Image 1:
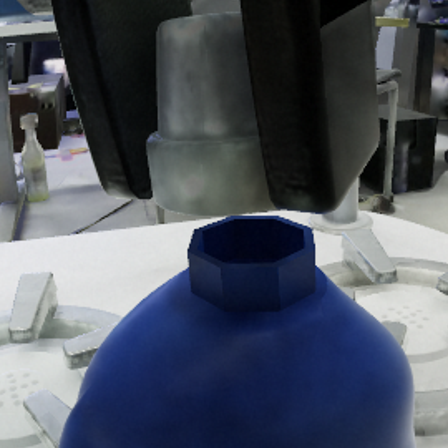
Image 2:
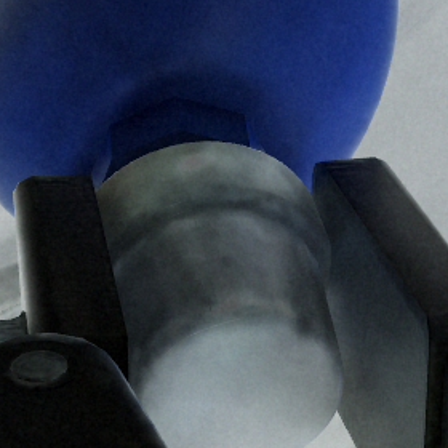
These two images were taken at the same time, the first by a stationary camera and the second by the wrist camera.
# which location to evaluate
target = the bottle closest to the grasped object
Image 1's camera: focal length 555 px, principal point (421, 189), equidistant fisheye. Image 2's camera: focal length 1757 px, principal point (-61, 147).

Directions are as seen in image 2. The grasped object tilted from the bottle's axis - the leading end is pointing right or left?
left
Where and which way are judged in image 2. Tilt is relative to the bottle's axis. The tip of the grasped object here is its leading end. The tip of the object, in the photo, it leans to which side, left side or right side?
left
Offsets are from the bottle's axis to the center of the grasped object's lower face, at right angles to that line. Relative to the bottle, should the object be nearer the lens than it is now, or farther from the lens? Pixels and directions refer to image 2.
Farther
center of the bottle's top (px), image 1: (252, 238)
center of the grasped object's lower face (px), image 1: (241, 189)
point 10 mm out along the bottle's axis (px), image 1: (250, 172)
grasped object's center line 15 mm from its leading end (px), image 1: (230, 80)
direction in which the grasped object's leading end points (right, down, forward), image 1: [0.02, 0.96, 0.29]
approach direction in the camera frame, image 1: [-0.08, 0.95, 0.31]
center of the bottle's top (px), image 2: (184, 211)
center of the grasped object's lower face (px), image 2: (194, 242)
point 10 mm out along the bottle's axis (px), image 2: (190, 268)
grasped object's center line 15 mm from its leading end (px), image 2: (222, 336)
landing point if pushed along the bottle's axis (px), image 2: (189, 196)
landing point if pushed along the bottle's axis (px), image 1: (243, 242)
